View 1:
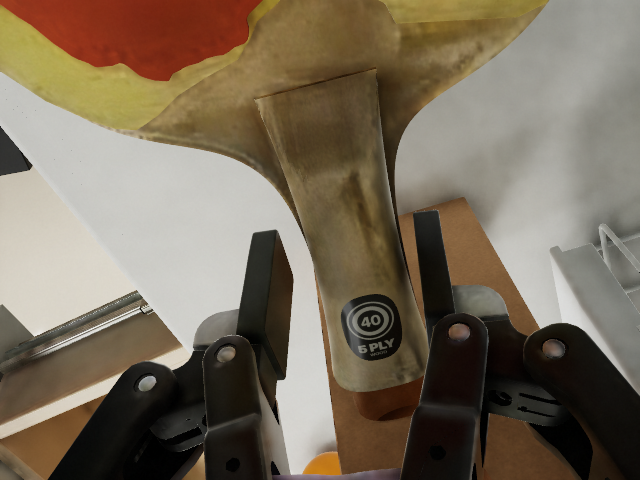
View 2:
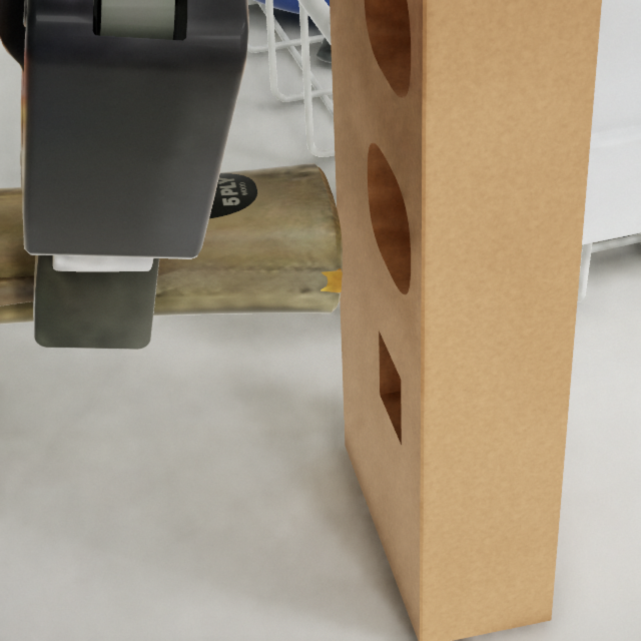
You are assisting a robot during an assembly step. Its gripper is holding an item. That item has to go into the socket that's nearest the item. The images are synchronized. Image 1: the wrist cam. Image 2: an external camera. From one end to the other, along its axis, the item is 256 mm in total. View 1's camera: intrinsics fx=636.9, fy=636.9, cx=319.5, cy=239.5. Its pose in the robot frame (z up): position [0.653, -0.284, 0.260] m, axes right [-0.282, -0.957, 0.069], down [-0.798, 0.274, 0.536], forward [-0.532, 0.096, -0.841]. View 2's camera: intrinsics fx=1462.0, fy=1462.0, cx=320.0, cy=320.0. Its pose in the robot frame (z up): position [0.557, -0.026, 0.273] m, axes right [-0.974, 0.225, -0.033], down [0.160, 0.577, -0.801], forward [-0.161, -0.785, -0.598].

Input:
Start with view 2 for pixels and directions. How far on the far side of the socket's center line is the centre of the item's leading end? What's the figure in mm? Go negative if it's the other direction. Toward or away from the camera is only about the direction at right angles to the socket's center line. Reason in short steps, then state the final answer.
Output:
View 2: leading end at (330, 237), socket at (388, 217)
View 1: leading end at (382, 360), socket at (402, 385)
Let g be the gap along the axis, d the offset away from view 2's camera, and s the offset downward in view 2
s ≈ 2.1 mm
In view 2 it looks 12.4 mm out along the axis: 0.98 g + 0.22 d = 12.4
In view 1 it looks -3.9 mm across the axis (right is positive): 0.86 d - 0.52 s = -3.9
Solving: g = 13.4 mm, d = -3.3 mm
So: -3.3

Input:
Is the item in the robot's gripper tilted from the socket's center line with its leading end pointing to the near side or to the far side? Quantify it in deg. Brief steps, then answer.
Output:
If it were straight, the item would be seen about 80° from end-on
It's seen about 81° from end-on
Its back end leans 81 - 80 = 1° to the far side, so its leading end points to the near side
So: 1° to the near side

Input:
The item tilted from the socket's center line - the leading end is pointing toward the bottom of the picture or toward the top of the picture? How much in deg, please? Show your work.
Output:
Leading end at (330, 237)
50 mm back along its center line: (85, 247)
If it were straight, that would be at (88, 274)
The difference has a component of 27.9 px toward the top of the picture
At about 4.97 px/mm, that's 27.9 / 4.97 = 5.6 mm
Its back end leans asin(5.6 / 50) = 6° that way, so its leading end points toward the bottom of the picture
So: 6° down
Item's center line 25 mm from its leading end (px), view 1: (371, 307)
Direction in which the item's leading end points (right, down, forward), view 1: [0.20, 0.77, 0.60]
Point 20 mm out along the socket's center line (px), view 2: (295, 232)
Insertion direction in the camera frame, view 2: [0.97, -0.16, 0.16]
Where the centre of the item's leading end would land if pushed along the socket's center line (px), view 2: (393, 227)
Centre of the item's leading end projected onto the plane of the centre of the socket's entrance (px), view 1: (391, 388)

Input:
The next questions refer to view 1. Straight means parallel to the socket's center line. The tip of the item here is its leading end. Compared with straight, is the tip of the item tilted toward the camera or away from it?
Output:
The tip is tilted 5° away from the camera.

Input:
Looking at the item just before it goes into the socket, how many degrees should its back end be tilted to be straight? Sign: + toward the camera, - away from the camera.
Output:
-5°
